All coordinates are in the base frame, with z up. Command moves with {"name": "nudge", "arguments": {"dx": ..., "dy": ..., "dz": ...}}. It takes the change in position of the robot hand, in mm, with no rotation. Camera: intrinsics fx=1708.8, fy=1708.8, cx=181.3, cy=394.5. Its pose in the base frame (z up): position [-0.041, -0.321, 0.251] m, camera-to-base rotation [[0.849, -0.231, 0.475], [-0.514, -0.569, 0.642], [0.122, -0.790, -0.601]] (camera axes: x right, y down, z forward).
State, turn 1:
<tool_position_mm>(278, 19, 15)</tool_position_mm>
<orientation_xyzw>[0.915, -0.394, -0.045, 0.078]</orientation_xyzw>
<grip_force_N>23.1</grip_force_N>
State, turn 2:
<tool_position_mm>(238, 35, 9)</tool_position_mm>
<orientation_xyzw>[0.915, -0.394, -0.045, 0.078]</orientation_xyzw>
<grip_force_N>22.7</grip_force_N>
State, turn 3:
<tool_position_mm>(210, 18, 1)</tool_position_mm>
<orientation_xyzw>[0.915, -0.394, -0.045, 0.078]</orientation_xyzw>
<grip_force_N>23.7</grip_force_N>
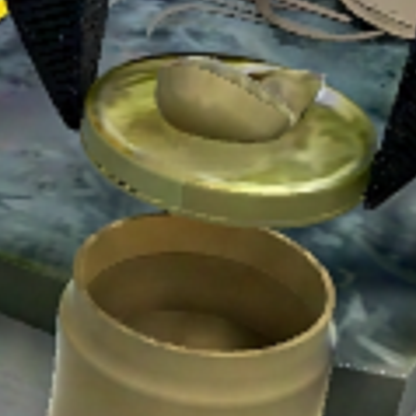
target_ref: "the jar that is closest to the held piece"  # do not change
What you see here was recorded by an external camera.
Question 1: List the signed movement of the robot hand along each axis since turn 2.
(-28, -17, -8)
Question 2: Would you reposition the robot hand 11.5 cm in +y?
{"name": "nudge", "arguments": {"dx": 0, "dy": 115, "dz": 0}}
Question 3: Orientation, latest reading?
[0.915, -0.394, -0.045, 0.078]
